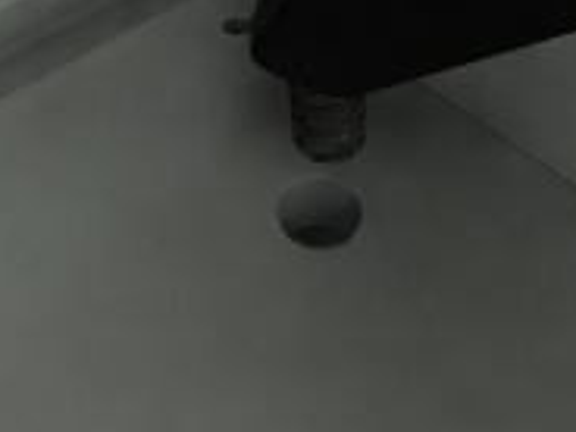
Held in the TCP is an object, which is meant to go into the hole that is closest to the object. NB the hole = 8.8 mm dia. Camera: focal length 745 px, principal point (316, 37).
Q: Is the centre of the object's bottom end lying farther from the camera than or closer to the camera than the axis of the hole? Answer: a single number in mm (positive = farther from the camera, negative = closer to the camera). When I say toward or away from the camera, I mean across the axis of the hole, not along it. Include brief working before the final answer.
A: Lower end at (329, 138), hole at (319, 210)
Gap along the axis ≈ 0.5 mm
Pushed straight in, it lands at (328, 140)
Its miss has a component of 69.8 px farther from the camera
Scale that way ≈ 7.2 px/mm
Offset = 69.8 / 7.2 = 9.7 mm
Answer: 9.7
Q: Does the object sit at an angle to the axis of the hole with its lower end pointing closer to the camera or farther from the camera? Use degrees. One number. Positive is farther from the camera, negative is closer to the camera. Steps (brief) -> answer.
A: If it were straight, the object would be seen about 41° from end-on
It's seen about 41° from end-on
Its rear end leans 41 - 41 = 0°
Answer: 0
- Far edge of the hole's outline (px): (320, 176)
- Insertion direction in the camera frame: [-0.02, 0.74, 0.67]
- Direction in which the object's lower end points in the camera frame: [0.04, 0.75, 0.66]
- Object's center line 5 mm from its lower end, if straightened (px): (330, 108)
